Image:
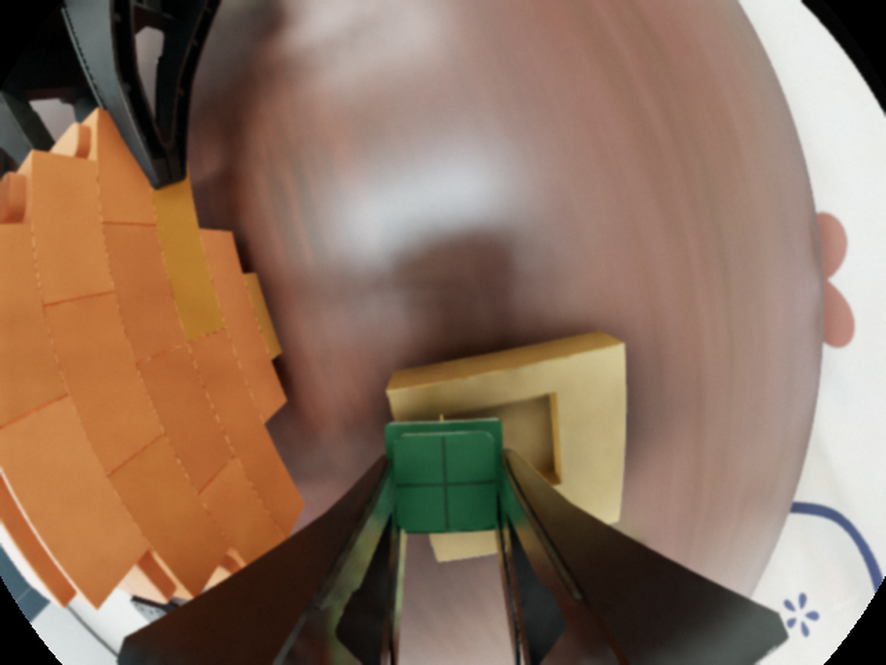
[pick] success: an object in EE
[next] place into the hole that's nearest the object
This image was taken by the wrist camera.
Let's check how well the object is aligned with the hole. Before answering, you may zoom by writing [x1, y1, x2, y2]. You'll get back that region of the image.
[270, 250, 670, 650]
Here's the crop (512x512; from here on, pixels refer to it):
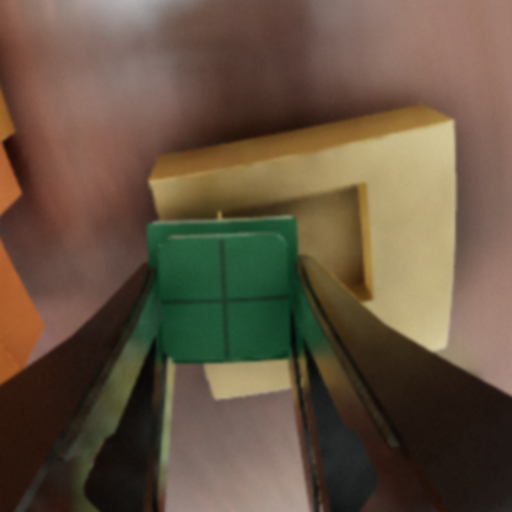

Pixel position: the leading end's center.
[225, 285]

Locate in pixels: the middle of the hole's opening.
[302, 261]

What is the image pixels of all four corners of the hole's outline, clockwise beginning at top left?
[217, 211], [366, 181], [373, 299], [243, 327]

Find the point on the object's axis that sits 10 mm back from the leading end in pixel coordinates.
[224, 295]

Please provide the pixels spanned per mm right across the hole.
3.9

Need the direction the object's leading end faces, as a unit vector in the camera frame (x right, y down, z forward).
[0.02, 0.19, 0.98]

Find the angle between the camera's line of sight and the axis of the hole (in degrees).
34

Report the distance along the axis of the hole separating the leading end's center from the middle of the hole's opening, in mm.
11

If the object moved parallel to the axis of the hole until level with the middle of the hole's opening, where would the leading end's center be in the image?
[224, 261]

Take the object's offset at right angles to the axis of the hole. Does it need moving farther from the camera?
Yes.

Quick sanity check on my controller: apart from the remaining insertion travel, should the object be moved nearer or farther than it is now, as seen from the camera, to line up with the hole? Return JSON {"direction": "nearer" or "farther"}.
{"direction": "farther"}

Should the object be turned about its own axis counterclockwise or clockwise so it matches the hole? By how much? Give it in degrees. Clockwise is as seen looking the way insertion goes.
8 deg counterclockwise

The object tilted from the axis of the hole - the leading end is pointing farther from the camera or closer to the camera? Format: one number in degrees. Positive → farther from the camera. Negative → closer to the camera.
22

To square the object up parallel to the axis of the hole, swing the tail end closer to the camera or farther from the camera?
Farther

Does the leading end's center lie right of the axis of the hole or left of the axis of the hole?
Left
